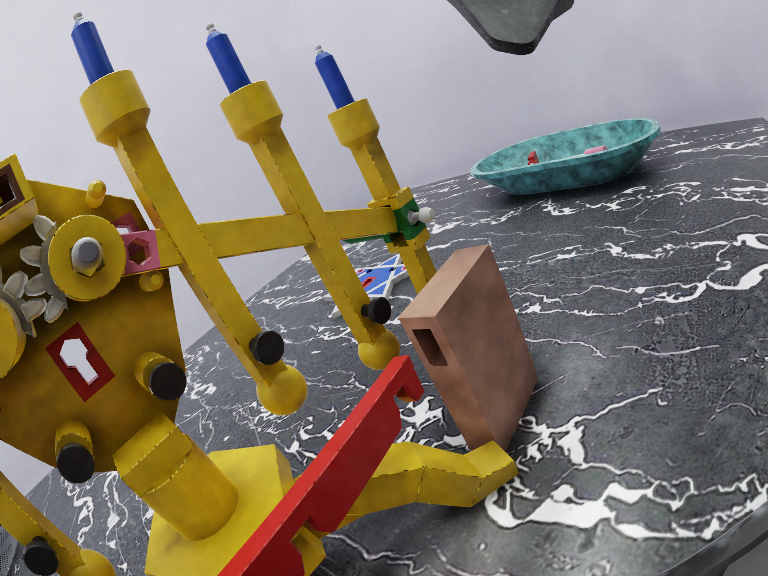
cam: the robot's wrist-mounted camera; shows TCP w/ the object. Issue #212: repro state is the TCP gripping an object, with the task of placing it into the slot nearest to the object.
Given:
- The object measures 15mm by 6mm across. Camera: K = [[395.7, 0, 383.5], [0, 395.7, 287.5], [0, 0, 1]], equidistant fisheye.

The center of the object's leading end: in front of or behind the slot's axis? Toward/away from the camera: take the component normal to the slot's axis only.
in front

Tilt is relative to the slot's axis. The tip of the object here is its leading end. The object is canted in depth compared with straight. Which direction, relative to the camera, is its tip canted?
Away from the camera

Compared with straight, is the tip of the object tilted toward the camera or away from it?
The tip is tilted 13.2° away from the camera.

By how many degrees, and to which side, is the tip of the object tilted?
2.1° to the left

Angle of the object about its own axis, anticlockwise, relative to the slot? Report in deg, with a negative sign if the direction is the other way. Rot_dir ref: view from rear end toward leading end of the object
1.5

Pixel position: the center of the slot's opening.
[430, 348]

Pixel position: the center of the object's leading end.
[410, 374]

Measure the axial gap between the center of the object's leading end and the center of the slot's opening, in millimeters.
16.0 mm

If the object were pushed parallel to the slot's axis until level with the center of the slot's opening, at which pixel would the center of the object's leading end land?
[433, 342]

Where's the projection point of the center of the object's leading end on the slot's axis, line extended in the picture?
[407, 379]

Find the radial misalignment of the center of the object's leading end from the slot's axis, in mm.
3.6 mm
